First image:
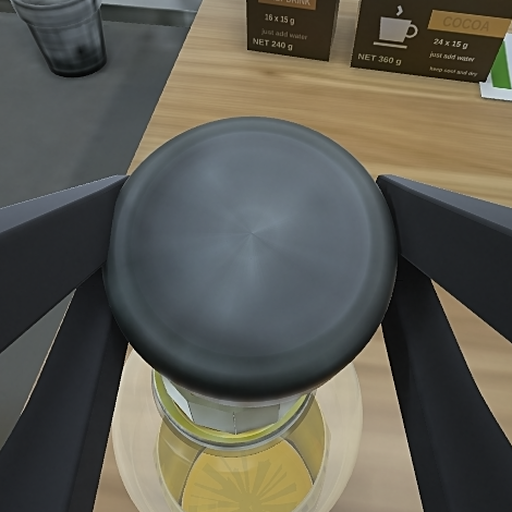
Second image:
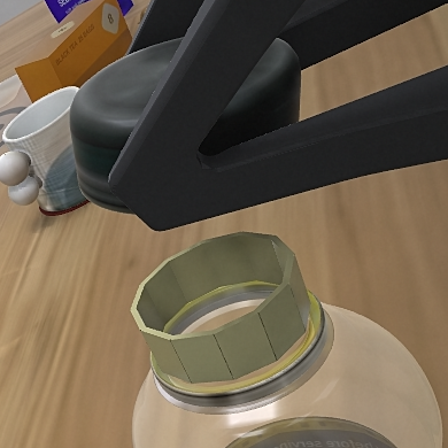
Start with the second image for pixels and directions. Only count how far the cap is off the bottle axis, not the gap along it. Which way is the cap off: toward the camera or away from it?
Away from the camera, 3 mm.
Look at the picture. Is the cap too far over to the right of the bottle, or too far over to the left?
right
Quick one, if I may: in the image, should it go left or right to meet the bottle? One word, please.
left
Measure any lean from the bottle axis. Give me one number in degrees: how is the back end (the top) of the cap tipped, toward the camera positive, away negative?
+2.1°
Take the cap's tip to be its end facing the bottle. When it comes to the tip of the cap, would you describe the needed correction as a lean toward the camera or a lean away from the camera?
Toward
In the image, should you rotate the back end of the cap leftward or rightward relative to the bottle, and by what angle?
Leftward, 15.6°
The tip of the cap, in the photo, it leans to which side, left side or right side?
left
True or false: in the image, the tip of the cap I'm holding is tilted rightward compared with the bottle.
False
